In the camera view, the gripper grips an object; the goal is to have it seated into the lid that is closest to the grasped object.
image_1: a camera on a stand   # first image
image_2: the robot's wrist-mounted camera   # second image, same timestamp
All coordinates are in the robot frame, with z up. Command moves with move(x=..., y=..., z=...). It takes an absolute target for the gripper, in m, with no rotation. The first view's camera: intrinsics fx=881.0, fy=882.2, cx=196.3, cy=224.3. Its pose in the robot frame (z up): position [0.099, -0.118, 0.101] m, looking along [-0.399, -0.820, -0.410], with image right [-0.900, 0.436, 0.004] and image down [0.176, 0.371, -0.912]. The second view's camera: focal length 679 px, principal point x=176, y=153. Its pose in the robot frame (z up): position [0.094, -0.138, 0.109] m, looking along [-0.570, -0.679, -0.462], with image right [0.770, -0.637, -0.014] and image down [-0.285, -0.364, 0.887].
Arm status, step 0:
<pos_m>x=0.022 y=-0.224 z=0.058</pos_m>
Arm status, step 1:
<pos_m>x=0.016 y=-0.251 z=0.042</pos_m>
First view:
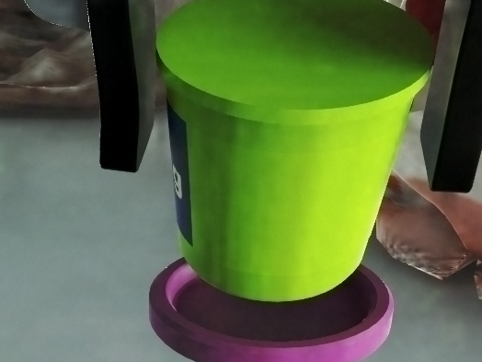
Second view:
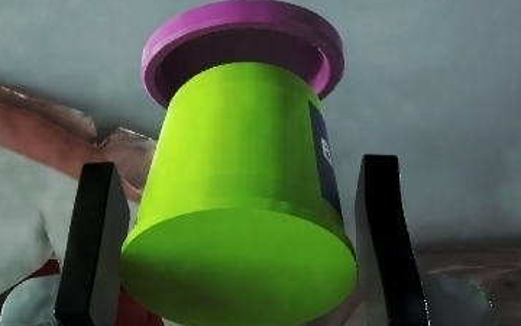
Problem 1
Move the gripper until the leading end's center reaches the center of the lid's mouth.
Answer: move(x=0.016, y=-0.251, z=0.031)
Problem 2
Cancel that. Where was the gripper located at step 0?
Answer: x=0.022 y=-0.224 z=0.058
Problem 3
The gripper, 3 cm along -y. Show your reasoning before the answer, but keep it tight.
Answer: Now at x=0.016 y=-0.251 z=0.042
Move by x=0.000 y=-0.030 z=0.000
x: 0.016 + 0.000 = 0.016
y: -0.251 - 0.030 = -0.281
z: 0.042 + 0.000 = 0.042
So: move(x=0.016, y=-0.281, z=0.042)
